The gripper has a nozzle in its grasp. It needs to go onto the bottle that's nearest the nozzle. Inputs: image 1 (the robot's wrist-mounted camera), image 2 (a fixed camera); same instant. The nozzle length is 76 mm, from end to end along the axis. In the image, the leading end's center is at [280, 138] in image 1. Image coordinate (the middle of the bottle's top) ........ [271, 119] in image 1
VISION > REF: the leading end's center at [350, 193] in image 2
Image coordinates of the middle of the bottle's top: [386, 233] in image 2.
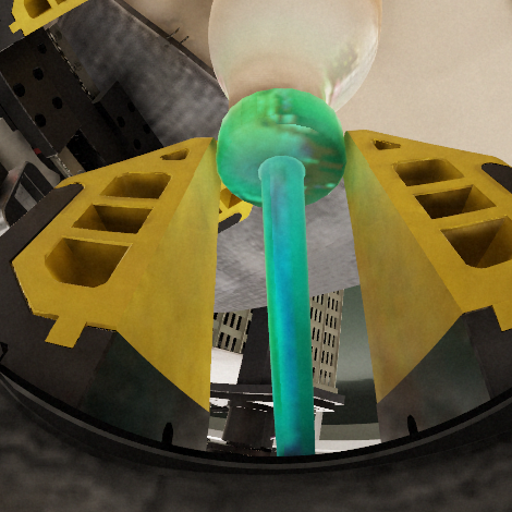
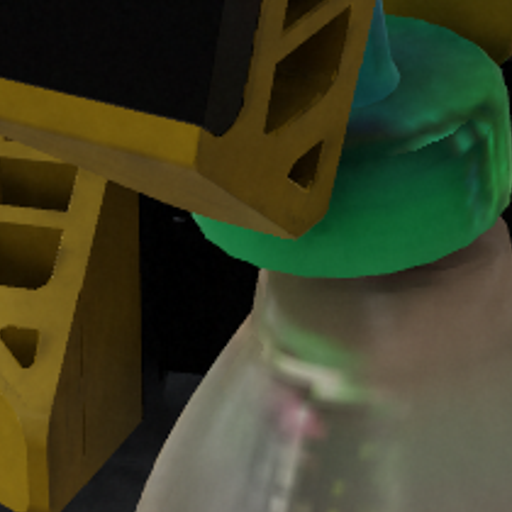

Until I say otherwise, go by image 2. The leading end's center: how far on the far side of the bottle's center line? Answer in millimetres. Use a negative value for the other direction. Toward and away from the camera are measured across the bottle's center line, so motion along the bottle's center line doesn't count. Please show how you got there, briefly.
Image 2: leading end at [350, 193], bottle at [386, 233]
Image 1: leading end at [280, 138], bottle at [271, 119]
Let g be the gap along the axis, d the offset away from image 2's camera, and s the offset to the right in image 2
s ≈ -3.4 mm
In image 2 it looks 4.1 mm out along the axis: 0.92 g + 0.39 d = 4.1
In image 1 it looks 3.5 mm across the axis (right is positive): -0.66 d - 0.75 s = 3.5
Solving: g = 5.1 mm, d = -1.4 mm
=> -1.4

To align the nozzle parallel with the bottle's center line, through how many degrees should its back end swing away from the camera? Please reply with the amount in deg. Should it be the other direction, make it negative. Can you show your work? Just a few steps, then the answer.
If it were straight, the nozzle would be seen about 68° from end-on
It's seen about 58° from end-on
Its back end leans 68 - 58 = 10° closer to the camera, so its leading end points farther from the camera
=> 10

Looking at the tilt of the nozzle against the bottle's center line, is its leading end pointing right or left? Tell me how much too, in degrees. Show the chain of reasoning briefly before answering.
Leading end at [350, 193]
10 mm back along its center line: [344, 106]
If it were straight, that would be at [347, 98]
The difference has a component of 3.7 px left
At about 10.33 px/mm, that's 3.7 / 10.33 = 0.4 mm
Its back end leans asin(0.4 / 10) = 2° that way, so its leading end points right
=> 2° right

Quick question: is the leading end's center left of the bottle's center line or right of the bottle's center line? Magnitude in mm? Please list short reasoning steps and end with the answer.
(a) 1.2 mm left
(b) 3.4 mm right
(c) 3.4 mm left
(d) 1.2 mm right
Leading end at [350, 193], bottle at [386, 233]
Gap along the axis ≈ 5.0 mm
Pushed straight on, it lands at [352, 239]
Its miss has a component of 34.3 px left
Scale that way ≈ 10.09 px/mm
Offset = 34.3 / 10.09 = 3.4 mm
=> c

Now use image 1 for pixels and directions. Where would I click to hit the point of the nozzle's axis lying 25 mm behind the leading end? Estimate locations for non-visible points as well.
[282, 211]

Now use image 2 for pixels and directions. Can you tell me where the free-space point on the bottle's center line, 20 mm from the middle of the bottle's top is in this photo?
[381, 44]

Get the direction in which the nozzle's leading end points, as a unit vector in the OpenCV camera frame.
[0.14, 0.83, 0.54]

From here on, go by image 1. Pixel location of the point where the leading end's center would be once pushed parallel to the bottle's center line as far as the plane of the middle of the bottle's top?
[283, 125]
